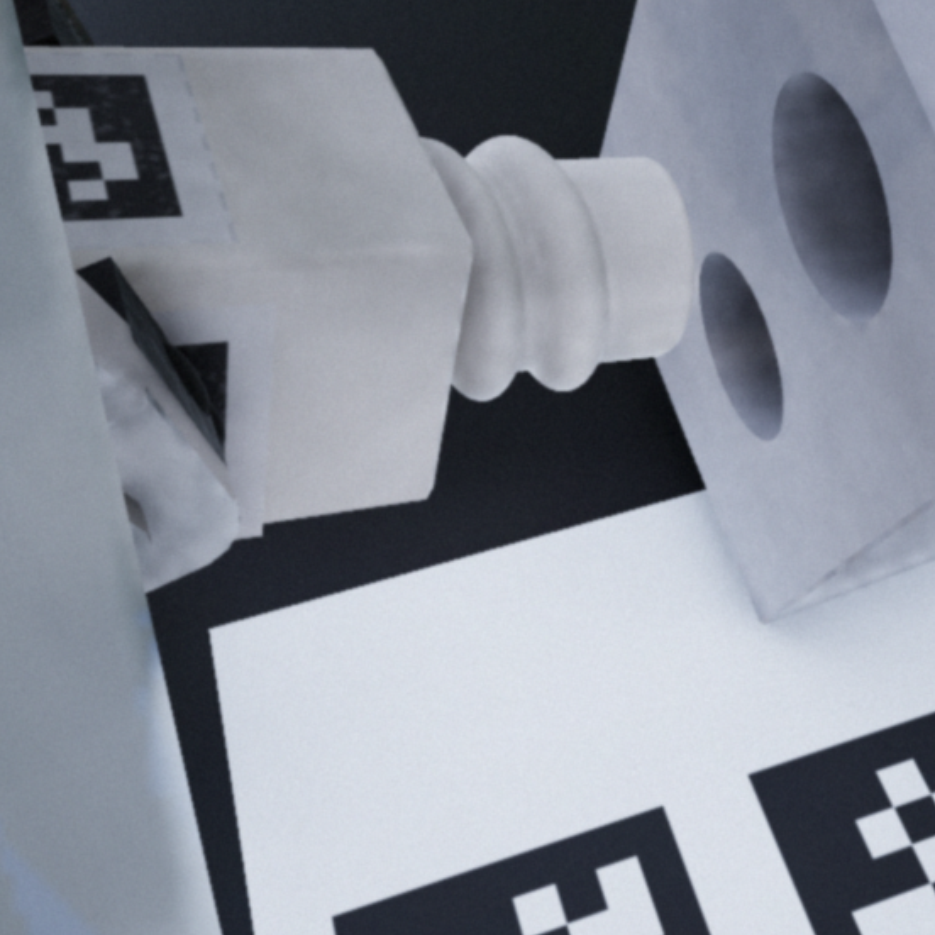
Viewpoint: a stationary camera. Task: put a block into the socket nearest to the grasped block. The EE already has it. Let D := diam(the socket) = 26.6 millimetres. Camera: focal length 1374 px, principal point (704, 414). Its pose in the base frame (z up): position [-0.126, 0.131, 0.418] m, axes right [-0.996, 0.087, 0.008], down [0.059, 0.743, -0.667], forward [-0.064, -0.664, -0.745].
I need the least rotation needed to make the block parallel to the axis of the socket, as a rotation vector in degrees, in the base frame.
[-5, 14, 0]
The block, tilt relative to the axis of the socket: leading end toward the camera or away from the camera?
Away
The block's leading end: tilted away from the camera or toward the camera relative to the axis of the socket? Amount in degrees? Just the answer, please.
Away, 10°
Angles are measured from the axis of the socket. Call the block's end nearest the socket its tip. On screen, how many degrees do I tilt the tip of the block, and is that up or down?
11°, up
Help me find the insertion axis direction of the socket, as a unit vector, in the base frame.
[-0.94, -0.33, 0.00]
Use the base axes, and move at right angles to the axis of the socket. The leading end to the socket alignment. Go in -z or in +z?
+z
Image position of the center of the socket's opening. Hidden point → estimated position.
(828, 199)
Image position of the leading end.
(650, 257)
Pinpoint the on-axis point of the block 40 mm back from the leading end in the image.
(240, 286)
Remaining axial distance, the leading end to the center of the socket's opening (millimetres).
20.1 mm
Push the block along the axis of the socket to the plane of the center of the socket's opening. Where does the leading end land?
(827, 206)
